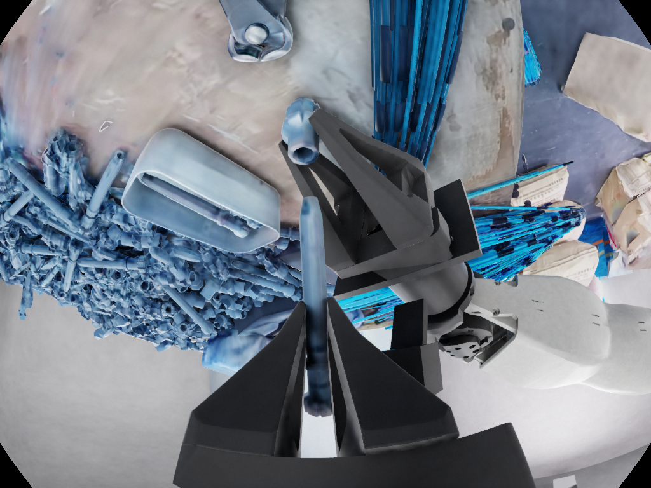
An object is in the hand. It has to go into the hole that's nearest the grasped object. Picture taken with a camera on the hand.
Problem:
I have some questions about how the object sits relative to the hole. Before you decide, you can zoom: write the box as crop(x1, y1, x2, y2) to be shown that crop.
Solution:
crop(210, 110, 420, 320)
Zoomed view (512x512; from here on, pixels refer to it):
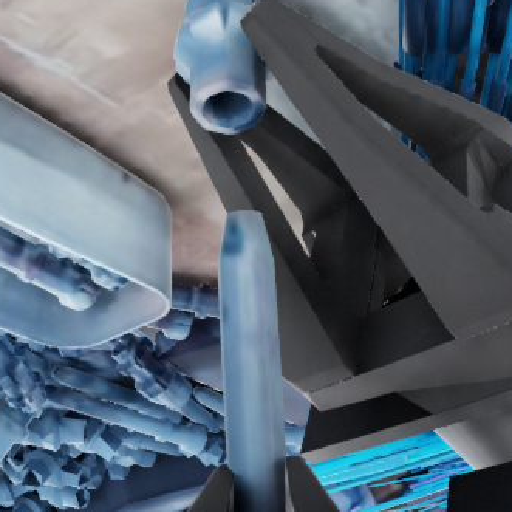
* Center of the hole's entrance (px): [228, 110]
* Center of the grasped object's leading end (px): [243, 215]
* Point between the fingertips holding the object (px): [259, 487]
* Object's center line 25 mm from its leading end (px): [250, 349]
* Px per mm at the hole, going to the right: 5.1
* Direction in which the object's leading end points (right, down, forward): [-0.06, -0.99, 0.09]
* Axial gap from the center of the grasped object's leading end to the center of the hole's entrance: 22 mm
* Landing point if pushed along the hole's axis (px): [240, 129]
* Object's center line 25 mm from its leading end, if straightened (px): [248, 338]
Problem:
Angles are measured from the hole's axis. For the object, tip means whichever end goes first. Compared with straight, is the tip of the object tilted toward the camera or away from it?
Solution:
The tip is tilted 20° toward the camera.
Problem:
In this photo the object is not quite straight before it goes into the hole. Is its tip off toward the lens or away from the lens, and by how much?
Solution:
Toward the lens, 20°
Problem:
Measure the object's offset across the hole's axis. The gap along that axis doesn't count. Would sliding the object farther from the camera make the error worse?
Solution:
Yes
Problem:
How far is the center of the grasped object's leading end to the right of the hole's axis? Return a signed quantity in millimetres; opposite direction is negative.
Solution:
2
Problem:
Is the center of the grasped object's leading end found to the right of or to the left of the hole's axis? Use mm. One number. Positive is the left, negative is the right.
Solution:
-2
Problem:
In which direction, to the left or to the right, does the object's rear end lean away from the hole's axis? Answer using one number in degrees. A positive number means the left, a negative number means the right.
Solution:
-1
